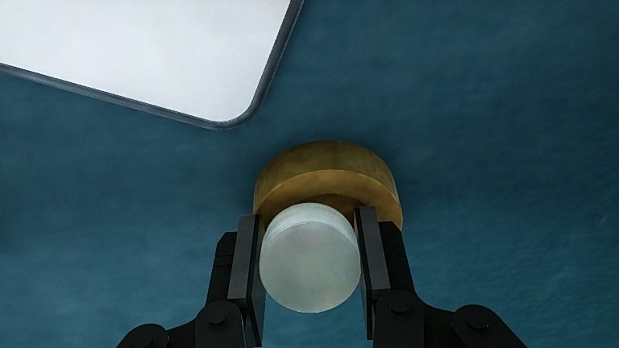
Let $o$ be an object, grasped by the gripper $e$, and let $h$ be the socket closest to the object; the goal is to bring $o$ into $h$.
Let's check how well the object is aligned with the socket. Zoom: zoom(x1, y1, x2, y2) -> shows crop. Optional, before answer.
zoom(190, 108, 430, 348)
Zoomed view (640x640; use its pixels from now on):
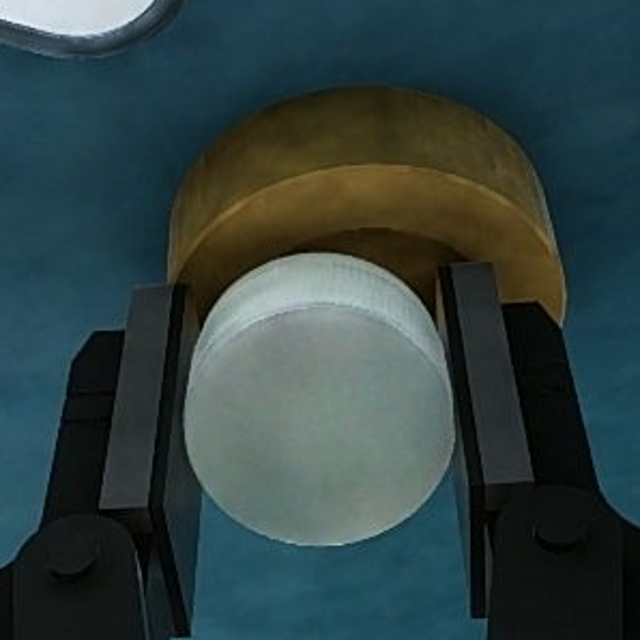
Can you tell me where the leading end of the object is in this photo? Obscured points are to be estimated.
(319, 365)
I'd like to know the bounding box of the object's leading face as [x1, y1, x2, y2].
[196, 251, 442, 474]
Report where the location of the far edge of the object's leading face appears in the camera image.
(327, 473)
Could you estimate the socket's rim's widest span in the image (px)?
252
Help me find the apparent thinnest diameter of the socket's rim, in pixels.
175
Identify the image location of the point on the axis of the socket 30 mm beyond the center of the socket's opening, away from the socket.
(384, 514)
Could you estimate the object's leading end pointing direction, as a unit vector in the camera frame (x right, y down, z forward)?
[0.00, -0.32, 0.95]
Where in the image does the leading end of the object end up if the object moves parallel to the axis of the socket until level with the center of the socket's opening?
(316, 322)
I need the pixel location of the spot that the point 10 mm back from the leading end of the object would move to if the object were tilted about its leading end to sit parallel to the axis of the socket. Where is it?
(322, 428)
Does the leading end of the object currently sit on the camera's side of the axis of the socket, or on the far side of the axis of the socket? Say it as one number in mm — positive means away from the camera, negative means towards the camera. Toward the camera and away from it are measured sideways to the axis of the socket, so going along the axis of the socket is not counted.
-1
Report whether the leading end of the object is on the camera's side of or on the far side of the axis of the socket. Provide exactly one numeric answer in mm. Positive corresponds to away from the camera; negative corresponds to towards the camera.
-1
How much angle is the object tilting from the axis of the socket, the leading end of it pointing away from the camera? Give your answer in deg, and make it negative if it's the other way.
22
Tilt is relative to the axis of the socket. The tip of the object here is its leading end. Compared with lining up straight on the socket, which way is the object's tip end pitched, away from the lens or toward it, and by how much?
Away from the lens, 22°
